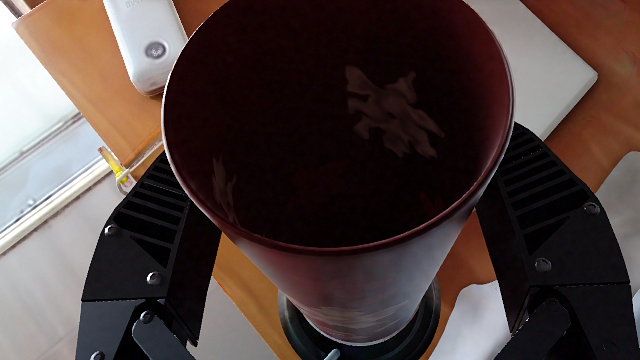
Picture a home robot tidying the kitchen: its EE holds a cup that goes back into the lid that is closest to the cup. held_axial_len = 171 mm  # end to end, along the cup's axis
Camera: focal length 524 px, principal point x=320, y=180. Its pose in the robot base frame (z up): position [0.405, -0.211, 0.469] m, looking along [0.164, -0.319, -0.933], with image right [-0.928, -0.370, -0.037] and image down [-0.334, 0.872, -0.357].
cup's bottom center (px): x=358, y=283
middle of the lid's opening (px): x=359, y=294
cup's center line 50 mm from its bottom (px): x=354, y=252
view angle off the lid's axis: 9°
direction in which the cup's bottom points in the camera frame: [0.10, 0.45, 0.89]
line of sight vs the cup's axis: 16°
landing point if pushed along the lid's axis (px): x=358, y=287

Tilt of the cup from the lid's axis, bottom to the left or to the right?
right

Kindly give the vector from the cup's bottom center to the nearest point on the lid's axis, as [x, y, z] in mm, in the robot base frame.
[-2.0, 3.7, 0.0]

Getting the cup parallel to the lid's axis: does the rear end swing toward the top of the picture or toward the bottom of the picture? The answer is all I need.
down

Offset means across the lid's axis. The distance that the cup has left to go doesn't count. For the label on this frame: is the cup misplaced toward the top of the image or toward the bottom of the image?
Top

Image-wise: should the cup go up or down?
Down

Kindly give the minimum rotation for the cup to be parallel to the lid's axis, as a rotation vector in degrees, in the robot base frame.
[-4, -6, 0]

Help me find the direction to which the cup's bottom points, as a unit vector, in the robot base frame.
[-0.10, 0.07, -0.99]

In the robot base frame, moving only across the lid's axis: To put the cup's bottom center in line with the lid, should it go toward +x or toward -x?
-x
